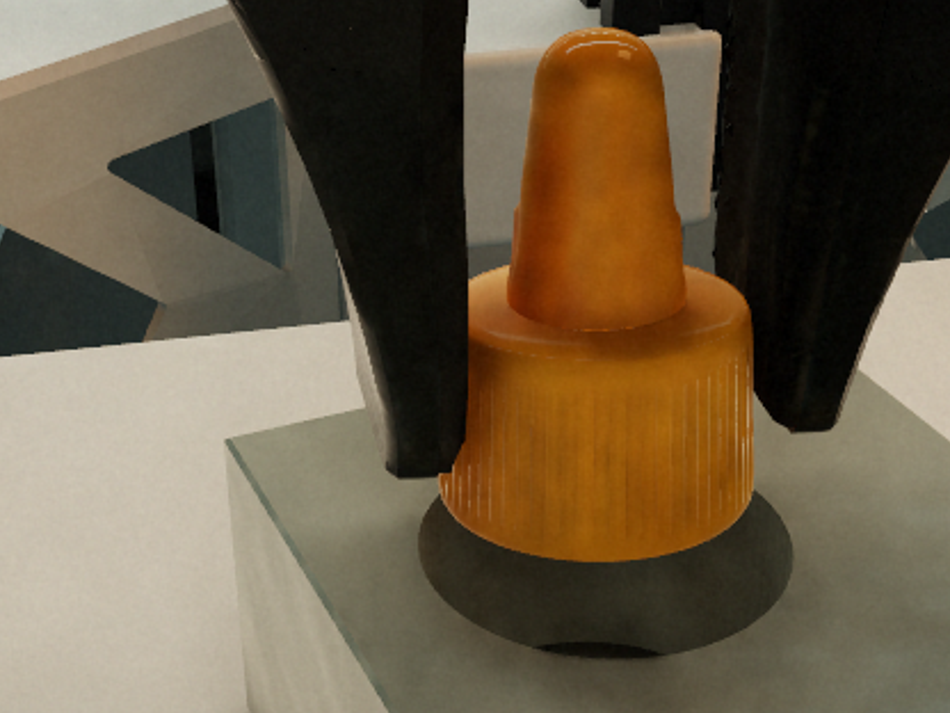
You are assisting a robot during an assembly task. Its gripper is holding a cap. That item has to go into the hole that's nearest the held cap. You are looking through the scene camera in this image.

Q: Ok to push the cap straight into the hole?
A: Not yet. Swing the cap's upper end 6 degrees toward the camera, pivoting on its leading end. Shift the cap 3.4 mm toward the camera. Then guide it straight in.
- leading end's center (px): [594, 486]
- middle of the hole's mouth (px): [603, 541]
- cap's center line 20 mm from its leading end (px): [595, 301]
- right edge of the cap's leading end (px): [752, 489]
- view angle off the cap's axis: 63 degrees
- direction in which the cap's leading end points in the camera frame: [0.04, 0.90, 0.43]
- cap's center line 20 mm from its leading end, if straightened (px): [601, 311]
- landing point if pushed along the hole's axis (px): [592, 521]
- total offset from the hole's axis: 3.6 mm
